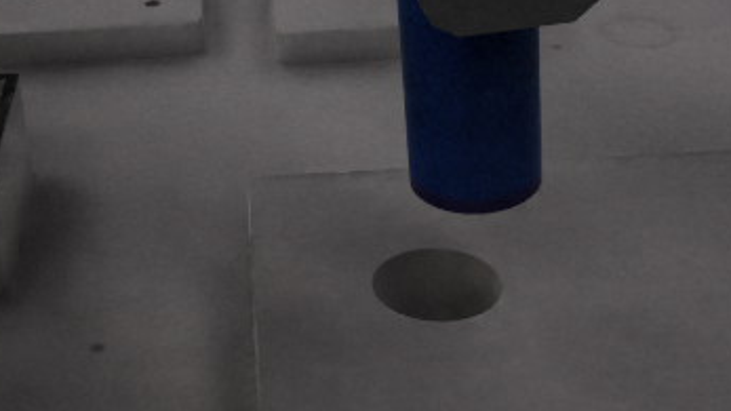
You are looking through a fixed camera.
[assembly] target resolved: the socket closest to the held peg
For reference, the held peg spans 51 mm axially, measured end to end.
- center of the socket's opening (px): [436, 282]
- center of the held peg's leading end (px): [475, 181]
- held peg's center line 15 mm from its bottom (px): [470, 72]
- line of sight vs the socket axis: 55.3°
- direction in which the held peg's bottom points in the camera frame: [0.14, 0.86, 0.50]
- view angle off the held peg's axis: 58.4°
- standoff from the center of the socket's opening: 18.8 mm
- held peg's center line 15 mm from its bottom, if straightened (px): [479, 71]
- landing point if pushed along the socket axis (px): [471, 306]
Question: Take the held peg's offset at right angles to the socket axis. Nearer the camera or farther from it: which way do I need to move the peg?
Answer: Farther from it.
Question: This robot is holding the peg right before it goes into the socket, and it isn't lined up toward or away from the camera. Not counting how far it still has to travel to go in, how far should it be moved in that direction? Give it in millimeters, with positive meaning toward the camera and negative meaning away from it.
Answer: -5.0 mm
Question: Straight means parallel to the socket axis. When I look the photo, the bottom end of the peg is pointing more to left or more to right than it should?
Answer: right
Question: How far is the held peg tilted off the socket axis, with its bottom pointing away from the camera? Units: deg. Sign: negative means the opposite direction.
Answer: 1.2
